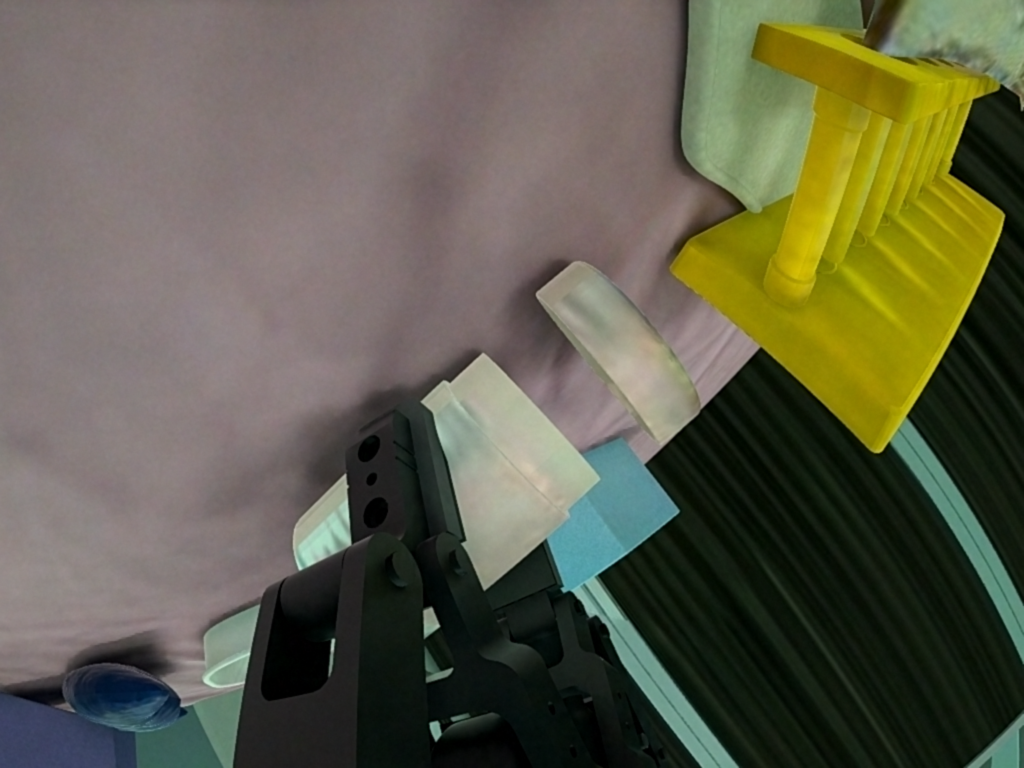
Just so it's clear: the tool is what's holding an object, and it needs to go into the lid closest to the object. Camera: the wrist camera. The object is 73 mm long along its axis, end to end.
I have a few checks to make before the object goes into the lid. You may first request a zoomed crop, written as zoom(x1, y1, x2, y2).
zoom(410, 210, 770, 570)
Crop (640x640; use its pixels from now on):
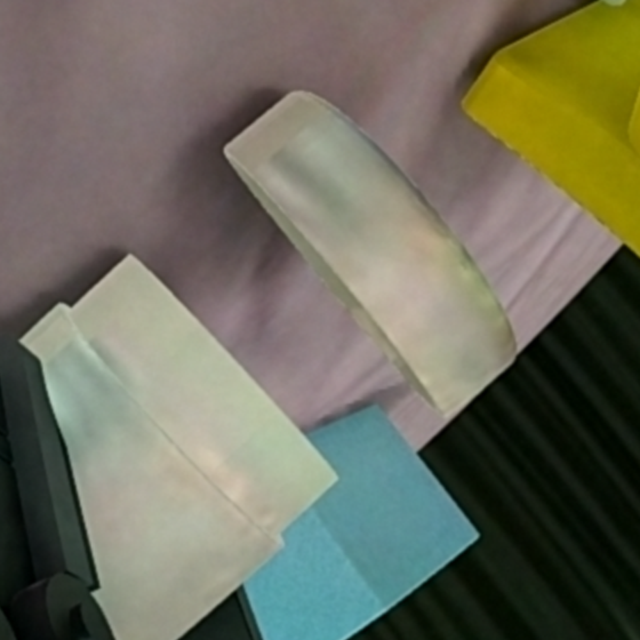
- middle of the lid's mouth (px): x=333, y=284
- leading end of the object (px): x=233, y=366
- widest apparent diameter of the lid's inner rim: 327 px
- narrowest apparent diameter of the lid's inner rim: 15 px
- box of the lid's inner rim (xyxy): [229, 158, 437, 411]
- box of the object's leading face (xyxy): [130, 254, 339, 477]
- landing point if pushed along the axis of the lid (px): x=332, y=285
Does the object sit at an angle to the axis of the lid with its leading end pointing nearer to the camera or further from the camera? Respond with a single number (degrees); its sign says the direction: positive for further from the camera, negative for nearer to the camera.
8
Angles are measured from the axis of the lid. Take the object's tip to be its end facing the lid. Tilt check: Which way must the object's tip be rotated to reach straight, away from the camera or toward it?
The tip must be rotated 8° toward the camera.
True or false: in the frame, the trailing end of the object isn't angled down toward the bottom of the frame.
False
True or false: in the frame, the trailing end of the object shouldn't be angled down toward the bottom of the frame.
True
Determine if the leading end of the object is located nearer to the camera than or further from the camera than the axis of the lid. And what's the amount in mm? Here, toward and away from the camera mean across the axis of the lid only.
Unclear from this view: somewhere between 2 mm further and 27 mm further. A closer look or another angle would help.
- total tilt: 9°
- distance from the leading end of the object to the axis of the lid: 6 mm
